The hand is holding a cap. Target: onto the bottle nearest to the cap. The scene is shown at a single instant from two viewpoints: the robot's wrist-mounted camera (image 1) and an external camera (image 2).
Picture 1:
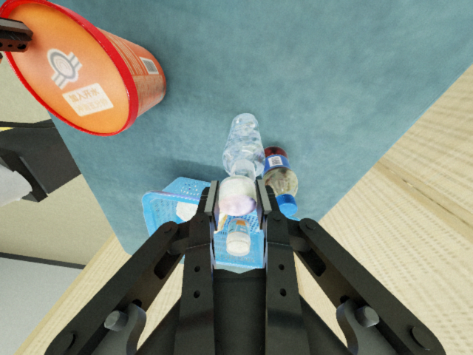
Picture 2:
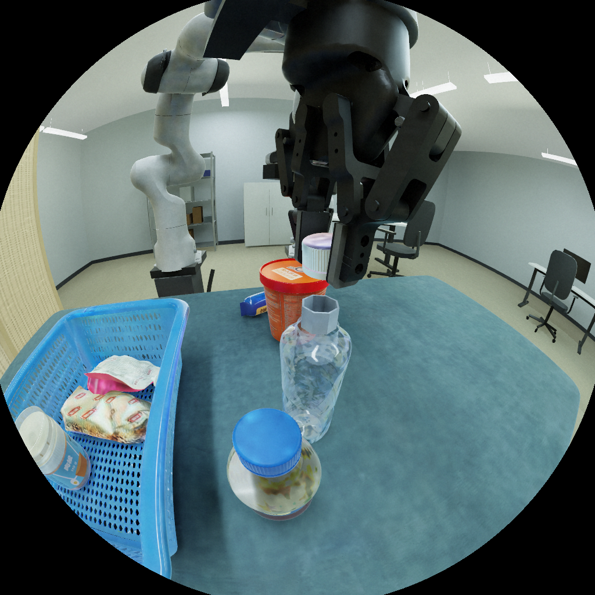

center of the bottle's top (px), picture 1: (243, 177)
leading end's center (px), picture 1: (237, 187)
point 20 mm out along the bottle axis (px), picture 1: (242, 190)
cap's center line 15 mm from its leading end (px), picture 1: (237, 201)
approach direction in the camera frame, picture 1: [0.06, -0.60, 0.80]
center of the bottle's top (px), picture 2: (320, 303)
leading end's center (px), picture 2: (326, 268)
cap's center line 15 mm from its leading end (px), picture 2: (326, 247)
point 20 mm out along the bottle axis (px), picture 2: (322, 276)
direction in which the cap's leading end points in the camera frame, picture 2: [0.05, 0.81, 0.58]
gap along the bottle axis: 23.1 mm
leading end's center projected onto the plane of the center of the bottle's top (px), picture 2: (323, 298)
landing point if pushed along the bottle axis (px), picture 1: (238, 173)

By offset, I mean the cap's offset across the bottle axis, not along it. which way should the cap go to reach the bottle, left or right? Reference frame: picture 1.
right

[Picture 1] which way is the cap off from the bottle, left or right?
left

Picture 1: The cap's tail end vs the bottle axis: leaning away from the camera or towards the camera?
away

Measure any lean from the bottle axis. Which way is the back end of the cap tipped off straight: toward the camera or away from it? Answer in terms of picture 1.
The back end is tipped away from the camera.

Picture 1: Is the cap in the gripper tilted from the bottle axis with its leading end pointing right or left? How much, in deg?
5° left

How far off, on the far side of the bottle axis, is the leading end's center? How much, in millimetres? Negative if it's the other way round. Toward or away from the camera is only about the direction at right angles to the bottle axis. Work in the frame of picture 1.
-5.9

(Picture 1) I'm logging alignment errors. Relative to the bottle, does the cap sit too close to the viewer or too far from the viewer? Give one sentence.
It sits too close to the viewer.

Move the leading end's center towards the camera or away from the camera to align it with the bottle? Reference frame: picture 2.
towards

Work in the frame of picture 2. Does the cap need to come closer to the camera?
Yes.

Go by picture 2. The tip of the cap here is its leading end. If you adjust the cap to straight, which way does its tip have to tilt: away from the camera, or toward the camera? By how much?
Toward the camera, 8 degrees

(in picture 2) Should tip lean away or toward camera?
toward
